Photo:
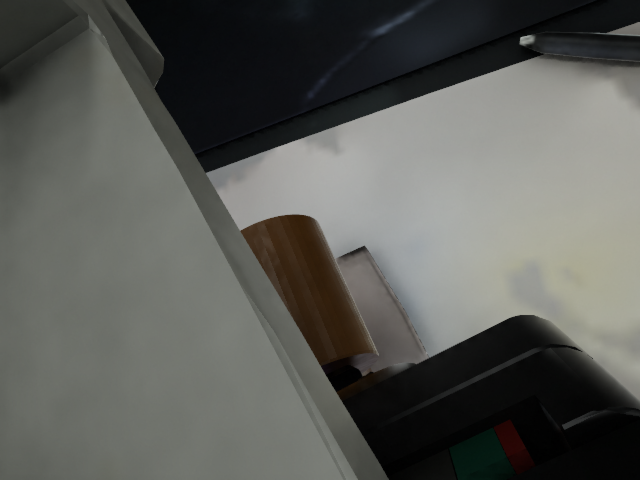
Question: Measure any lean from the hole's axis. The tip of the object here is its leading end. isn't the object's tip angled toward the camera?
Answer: yes
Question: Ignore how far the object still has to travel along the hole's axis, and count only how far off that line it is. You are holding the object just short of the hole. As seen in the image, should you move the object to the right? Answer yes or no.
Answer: No
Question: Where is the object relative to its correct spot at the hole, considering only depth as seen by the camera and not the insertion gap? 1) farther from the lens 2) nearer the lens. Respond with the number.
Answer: 2
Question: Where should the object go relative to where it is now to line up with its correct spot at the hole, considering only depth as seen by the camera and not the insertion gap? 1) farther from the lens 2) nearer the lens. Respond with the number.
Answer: 1
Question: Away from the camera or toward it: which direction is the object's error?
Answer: Toward the camera.
